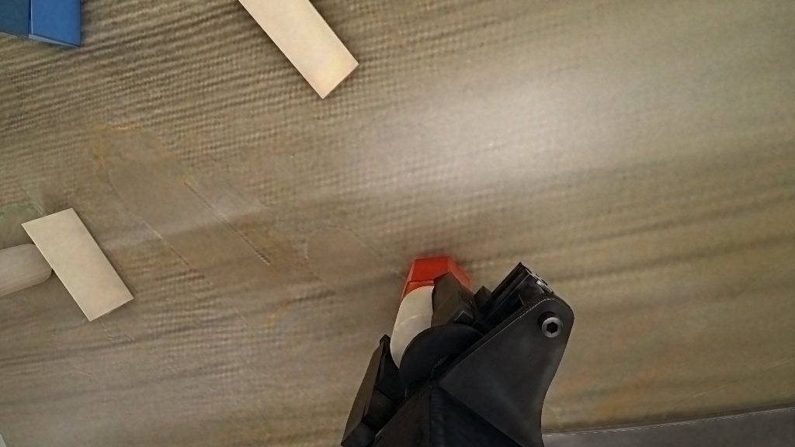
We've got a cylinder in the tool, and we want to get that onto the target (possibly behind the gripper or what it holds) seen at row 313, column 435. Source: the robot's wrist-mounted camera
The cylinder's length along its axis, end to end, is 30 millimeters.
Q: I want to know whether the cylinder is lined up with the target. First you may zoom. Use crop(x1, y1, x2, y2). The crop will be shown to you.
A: crop(330, 200, 510, 380)
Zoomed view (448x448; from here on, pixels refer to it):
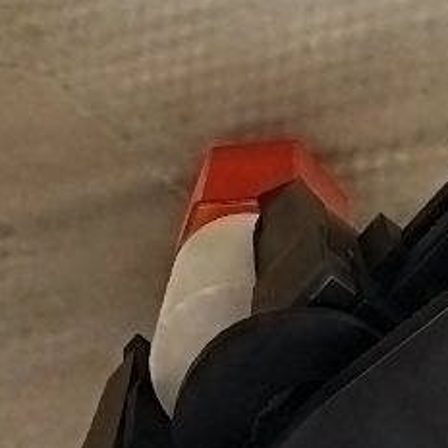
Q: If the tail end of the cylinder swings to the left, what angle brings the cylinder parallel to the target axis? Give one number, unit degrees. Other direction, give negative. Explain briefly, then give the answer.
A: Leading end at [249, 287]
10 mm back along its center line: [248, 312]
If it were straight, that would be at [247, 312]
The difference has a component of 0.5 px to the right
At about 5.76 px/mm, that's 0.5 / 5.76 = 0.1 mm
Its tail end leans asin(0.1 / 10) = 1° that way, so its leading end points to the left
Answer: 1
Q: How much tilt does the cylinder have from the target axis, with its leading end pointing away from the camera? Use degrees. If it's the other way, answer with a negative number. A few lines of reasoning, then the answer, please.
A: Leading end at [249, 287]
10 mm back along its center line: [248, 312]
If it were straight, that would be at [247, 312]
The difference has a component of 0.0 px nearer to the camera
At about 5.29 px/mm, that's 0.0 / 5.29 = 0.0 mm
Its tail end leans asin(0.0 / 10) = 0° that way
Answer: 0
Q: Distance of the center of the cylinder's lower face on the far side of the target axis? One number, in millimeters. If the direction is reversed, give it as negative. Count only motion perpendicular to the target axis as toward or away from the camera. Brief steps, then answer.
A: Leading end at [249, 287], target at [262, 281]
Gap along the axis ≈ 21.9 mm
Pushed straight on, it lands at [254, 241]
Its miss has a component of 39.2 px nearer to the camera
Scale that way ≈ 4.49 px/mm
Offset = 39.2 / 4.49 = 8.7 mm
Answer: -8.7
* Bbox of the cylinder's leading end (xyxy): [171, 212, 330, 360]
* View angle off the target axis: 25°
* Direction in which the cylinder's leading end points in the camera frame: [0.12, -0.20, 0.97]
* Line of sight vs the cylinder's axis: 25°
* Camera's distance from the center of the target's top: 20.4 cm
